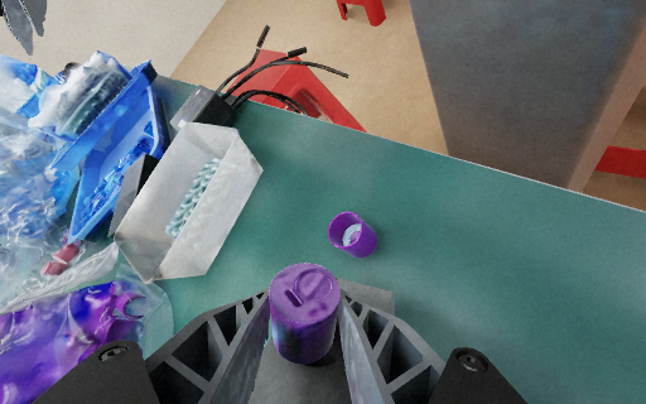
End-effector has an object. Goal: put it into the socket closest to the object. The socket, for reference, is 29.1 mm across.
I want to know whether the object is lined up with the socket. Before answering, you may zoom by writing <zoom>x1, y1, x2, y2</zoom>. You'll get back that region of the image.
<zoom>230, 244, 390, 404</zoom>
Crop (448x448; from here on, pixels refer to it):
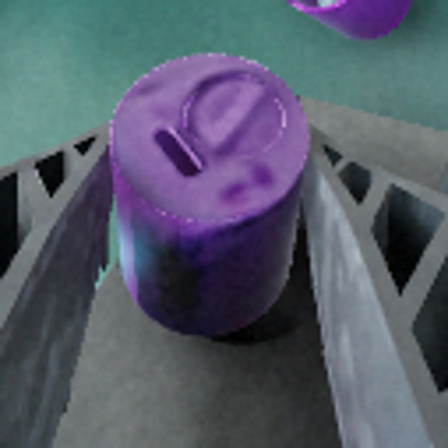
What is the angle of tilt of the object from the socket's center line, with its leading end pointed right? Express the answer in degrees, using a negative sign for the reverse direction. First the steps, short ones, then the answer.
Leading end at (207, 246)
30 mm back along its center line: (210, 128)
If it were straight, that would be at (172, 101)
The difference has a component of 32.1 px right
At about 7.19 px/mm, that's 32.1 / 7.19 = 4.5 mm
Its back end leans asin(4.5 / 30) = 9° that way, so its leading end points left
So: -9
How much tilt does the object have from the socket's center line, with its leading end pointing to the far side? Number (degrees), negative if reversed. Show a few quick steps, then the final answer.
Leading end at (207, 246)
30 mm back along its center line: (210, 128)
If it were straight, that would be at (172, 101)
The difference has a component of 30.5 px to the near side
At about 4.8 px/mm, that's 30.5 / 4.8 = 6.4 mm
Its back end leans asin(6.4 / 30) = 12° that way, so its leading end points to the far side
So: 12
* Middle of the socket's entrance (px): (251, 256)
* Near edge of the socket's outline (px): (273, 340)
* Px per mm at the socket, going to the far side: 5.3
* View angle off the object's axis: 29 deg
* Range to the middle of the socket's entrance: 13.3 cm
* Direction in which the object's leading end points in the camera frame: [-0.06, 0.82, 0.57]
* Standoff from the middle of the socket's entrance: 3.9 mm
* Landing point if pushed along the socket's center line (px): (211, 262)
